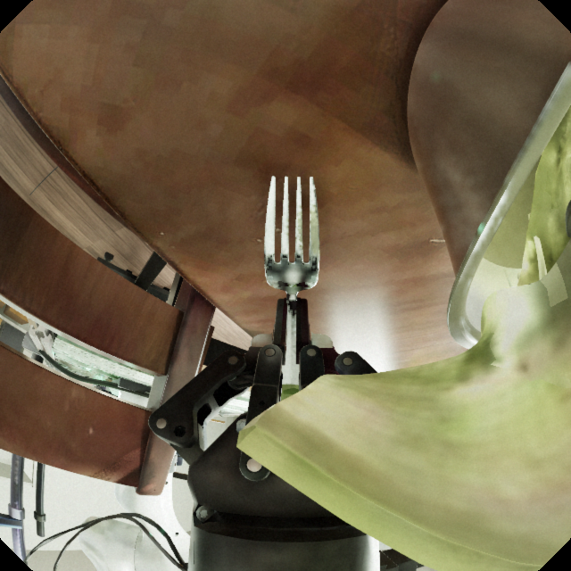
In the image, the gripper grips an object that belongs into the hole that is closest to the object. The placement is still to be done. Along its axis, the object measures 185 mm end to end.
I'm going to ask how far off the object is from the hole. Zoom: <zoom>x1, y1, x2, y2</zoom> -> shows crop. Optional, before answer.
<zoom>250, 330, 350, 430</zoom>
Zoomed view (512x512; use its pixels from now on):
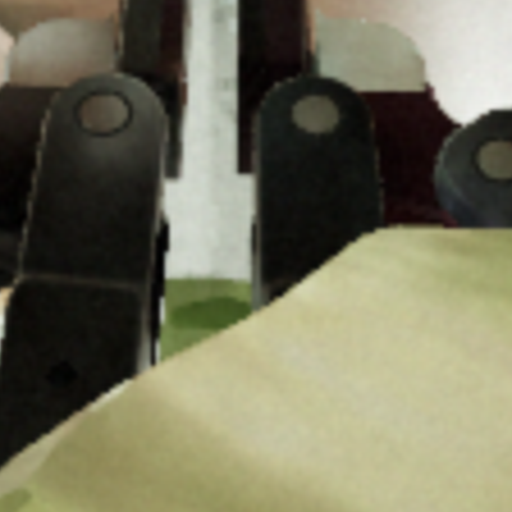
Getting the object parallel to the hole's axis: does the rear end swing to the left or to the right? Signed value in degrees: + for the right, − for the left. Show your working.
Leading end at x=207, y=275
50 mm back along its center line: x=209, y=132
If it were straight, that would be at x=214, y=207
The difference has a component of 4.8 px to the left
At about 6.68 px/mm, that's 4.8 / 6.68 = 0.7 mm
Its rear end leans asin(0.7 / 50) = 1° that way, so its leading end points to the right
=> 1
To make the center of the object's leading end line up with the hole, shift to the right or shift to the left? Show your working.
Leading end at x=207, y=275, hole at x=224, y=312
Gap along the axis ≈ 27.8 mm
Pushed straight in, it lands at x=205, y=302
Its miss has a component of 19.0 px to the left
Scale that way ≈ 4.97 px/mm
Offset = 19.0 / 4.97 = 3.8 mm
=> right
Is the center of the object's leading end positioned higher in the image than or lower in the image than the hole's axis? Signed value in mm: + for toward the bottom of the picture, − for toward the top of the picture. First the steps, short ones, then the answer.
Leading end at x=207, y=275, hole at x=224, y=312
Gap along the axis ≈ 27.8 mm
Pushed straight in, it lands at x=205, y=302
Its miss has a component of 9.8 px toward the top of the picture
Scale that way ≈ 4.77 px/mm
Offset = 9.8 / 4.77 = 2.1 mm
=> -2.1
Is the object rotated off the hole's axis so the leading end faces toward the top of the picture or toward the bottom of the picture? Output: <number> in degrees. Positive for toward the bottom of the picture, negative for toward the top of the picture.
14
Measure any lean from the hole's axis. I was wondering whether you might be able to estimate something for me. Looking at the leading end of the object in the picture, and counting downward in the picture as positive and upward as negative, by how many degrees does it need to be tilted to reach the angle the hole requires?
-14°
